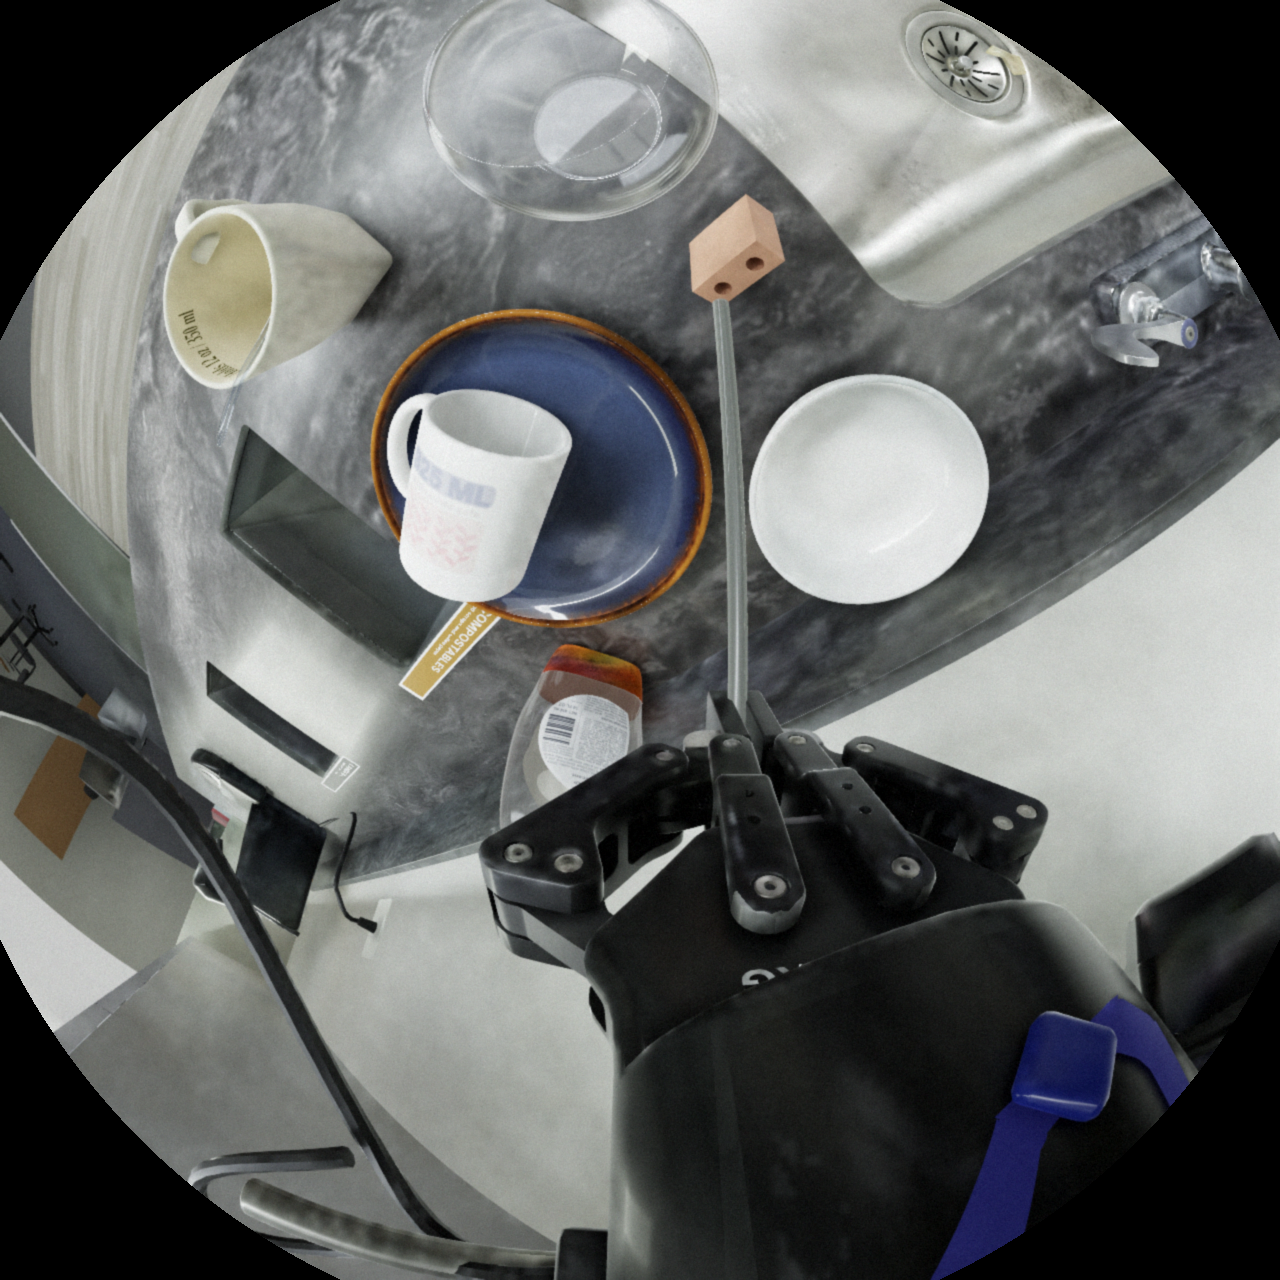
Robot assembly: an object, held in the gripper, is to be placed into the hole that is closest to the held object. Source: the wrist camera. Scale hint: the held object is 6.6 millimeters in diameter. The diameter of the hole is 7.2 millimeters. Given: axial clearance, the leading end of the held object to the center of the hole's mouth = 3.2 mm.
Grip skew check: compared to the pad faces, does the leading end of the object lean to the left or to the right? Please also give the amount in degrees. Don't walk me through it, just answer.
Left, 0.2 degrees

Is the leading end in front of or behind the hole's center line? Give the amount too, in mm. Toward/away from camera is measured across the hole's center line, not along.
Behind, 5.9 mm

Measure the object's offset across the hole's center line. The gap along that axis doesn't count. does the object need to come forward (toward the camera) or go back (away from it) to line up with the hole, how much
forward, 5.9 mm

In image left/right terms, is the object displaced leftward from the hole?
Yes

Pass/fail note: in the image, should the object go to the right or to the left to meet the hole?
To the right

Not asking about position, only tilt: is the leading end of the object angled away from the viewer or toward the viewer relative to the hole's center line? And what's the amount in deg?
Toward, 6.0 degrees

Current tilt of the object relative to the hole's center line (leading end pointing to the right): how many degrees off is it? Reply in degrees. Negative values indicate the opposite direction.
-0.3
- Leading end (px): (720, 303)
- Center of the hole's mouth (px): (723, 288)
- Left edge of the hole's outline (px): (714, 288)
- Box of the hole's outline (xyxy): [714, 282, 732, 294]
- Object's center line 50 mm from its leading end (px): (729, 402)
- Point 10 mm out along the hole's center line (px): (724, 304)
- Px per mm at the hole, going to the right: 2.5
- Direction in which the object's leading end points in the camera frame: [0.00, -1.00, 0.02]
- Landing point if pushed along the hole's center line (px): (720, 298)
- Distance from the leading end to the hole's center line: 6.1 mm
